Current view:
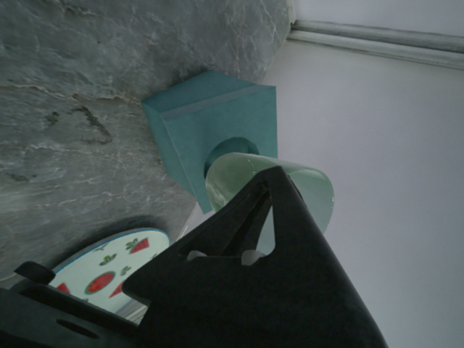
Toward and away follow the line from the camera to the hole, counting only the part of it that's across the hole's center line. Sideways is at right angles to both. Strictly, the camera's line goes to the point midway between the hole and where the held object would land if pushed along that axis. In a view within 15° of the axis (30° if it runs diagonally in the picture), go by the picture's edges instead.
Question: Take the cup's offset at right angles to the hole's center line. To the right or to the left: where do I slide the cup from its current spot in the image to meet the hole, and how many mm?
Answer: To the right, 11 mm
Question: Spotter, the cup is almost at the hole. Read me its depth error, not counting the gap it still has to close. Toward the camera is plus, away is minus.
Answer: -4 mm
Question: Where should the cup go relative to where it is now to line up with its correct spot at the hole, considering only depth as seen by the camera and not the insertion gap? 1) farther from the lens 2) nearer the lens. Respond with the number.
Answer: 2
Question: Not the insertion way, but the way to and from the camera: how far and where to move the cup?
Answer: 4 mm closer to the camera
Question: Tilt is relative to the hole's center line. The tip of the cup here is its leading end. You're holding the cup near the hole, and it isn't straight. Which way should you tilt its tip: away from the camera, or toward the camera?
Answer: toward
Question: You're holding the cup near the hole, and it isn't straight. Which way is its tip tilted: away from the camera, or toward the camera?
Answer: away
